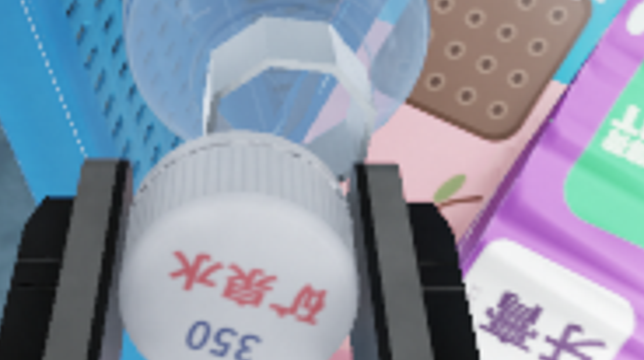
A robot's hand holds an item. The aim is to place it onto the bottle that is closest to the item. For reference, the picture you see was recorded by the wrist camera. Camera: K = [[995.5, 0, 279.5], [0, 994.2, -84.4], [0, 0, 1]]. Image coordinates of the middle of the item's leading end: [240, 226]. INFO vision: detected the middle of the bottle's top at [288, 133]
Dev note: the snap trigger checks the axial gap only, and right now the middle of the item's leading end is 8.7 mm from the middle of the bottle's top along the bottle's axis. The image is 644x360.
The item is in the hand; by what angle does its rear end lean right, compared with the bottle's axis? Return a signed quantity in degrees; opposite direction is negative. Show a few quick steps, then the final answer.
Leading end at [240, 226]
10 mm back along its center line: [239, 270]
If it were straight, that would be at [241, 274]
The difference has a component of 1.5 px left
At about 7.15 px/mm, that's 1.5 / 7.15 = 0.2 mm
Its rear end leans asin(0.2 / 10) = 1° that way, so its leading end points right
Answer: -1

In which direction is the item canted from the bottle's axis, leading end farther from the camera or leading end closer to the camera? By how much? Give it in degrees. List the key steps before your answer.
If it were straight, the item would be seen about 40° from end-on
It's seen about 36° from end-on
Its rear end leans 40 - 36 = 4° closer to the camera, so its leading end points farther from the camera
Answer: 4° farther

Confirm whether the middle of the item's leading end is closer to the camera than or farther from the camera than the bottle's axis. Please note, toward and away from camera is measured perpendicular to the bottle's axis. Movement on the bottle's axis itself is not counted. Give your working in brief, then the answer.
Leading end at [240, 226], bottle at [288, 133]
Gap along the axis ≈ 8.7 mm
Pushed straight on, it lands at [239, 189]
Its miss has a component of 52.4 px farther from the camera
Scale that way ≈ 5.31 px/mm
Offset = 52.4 / 5.31 = 9.9 mm
Answer: Farther
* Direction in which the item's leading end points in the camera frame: [-0.03, -0.31, 0.95]
